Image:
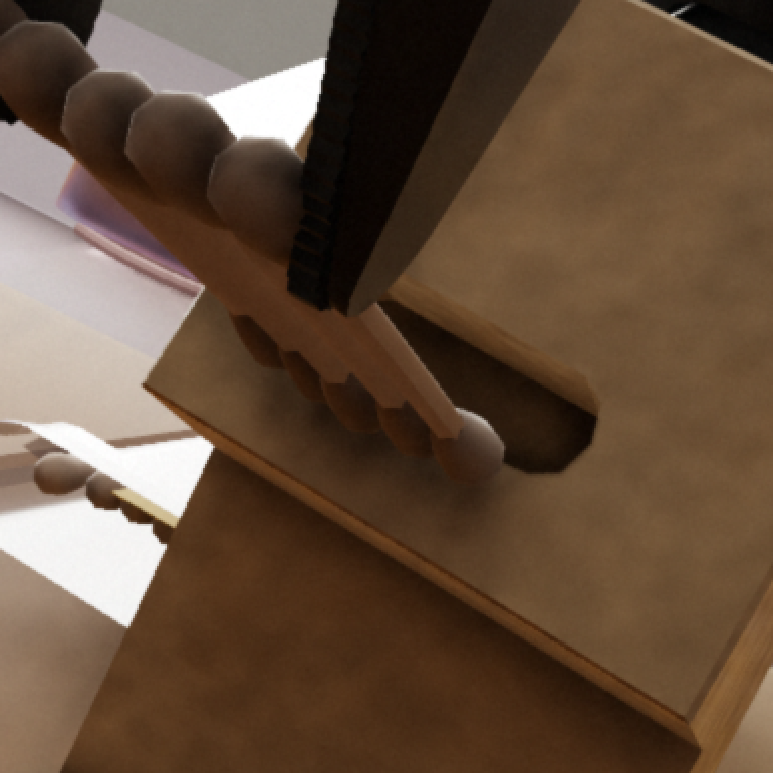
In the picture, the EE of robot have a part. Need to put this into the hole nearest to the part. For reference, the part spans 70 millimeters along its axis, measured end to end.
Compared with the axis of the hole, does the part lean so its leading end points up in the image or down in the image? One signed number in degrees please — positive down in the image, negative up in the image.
-1

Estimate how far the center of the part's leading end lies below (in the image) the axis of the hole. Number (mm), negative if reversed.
3.5

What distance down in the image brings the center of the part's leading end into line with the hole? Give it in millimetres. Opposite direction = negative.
-3.5

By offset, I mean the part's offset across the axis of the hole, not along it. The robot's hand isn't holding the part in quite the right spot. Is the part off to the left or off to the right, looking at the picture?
It's off to the left.

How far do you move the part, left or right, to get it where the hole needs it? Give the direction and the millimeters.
4.1 mm right

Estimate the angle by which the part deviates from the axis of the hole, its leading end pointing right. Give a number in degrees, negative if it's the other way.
1

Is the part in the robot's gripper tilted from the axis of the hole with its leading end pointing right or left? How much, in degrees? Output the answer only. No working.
right, 1°
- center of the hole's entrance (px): [438, 364]
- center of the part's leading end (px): [381, 410]
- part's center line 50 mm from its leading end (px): [204, 215]
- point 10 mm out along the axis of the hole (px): [417, 331]
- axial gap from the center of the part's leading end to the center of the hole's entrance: 1.0 mm
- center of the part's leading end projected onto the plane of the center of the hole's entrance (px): [384, 413]
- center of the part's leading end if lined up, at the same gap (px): [436, 361]
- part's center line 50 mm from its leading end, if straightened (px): [219, 206]
